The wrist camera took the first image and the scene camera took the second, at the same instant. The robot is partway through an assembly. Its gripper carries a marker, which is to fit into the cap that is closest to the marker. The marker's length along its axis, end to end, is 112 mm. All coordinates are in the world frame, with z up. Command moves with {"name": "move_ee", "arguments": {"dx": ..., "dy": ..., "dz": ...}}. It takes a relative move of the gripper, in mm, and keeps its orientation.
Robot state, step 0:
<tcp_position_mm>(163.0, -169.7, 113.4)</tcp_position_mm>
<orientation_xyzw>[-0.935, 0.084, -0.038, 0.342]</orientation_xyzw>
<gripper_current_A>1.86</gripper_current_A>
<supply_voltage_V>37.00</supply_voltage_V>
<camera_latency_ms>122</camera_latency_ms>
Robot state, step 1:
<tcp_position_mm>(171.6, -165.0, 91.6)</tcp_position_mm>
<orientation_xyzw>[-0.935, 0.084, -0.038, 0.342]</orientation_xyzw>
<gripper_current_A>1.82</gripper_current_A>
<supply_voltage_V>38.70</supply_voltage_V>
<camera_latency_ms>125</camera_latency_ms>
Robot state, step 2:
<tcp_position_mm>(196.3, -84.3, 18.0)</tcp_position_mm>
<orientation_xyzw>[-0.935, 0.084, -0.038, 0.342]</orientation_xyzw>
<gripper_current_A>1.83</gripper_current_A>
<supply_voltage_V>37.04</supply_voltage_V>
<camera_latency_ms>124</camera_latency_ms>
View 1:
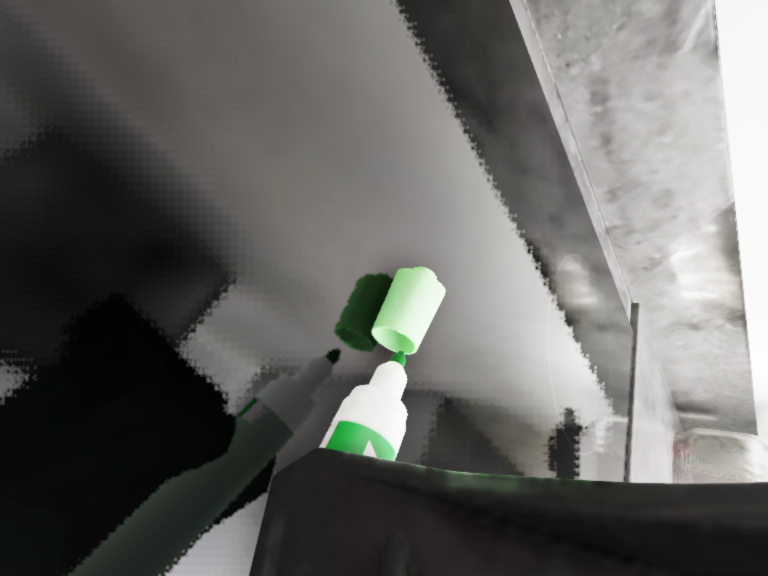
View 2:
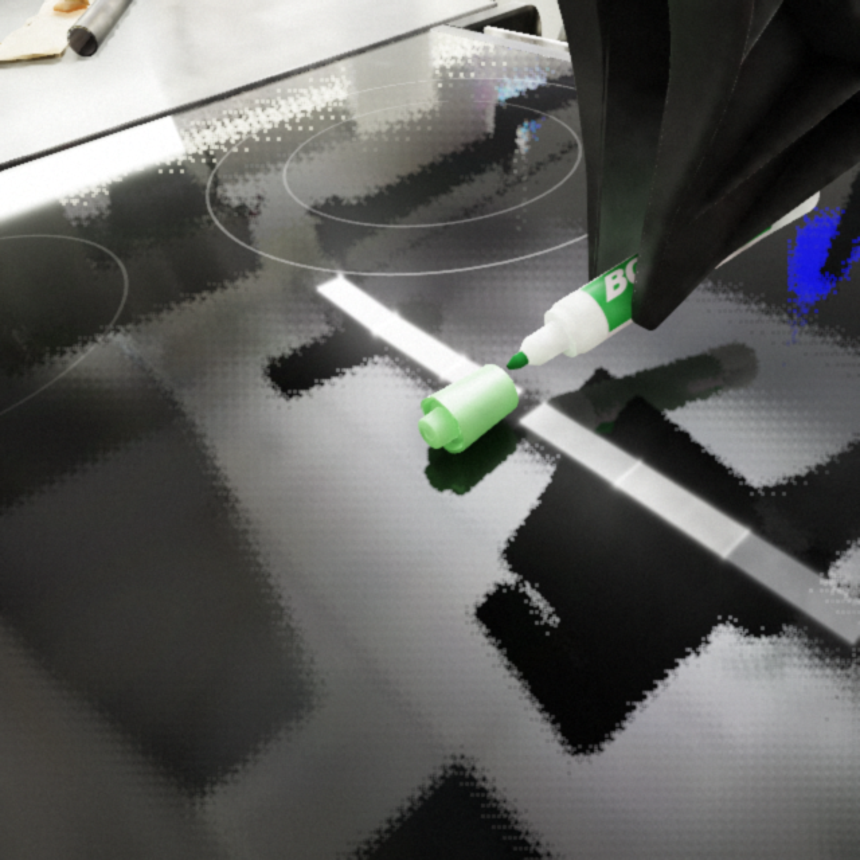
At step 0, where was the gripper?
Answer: (163.0, -169.7, 113.4)
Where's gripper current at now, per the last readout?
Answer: 1.83 A
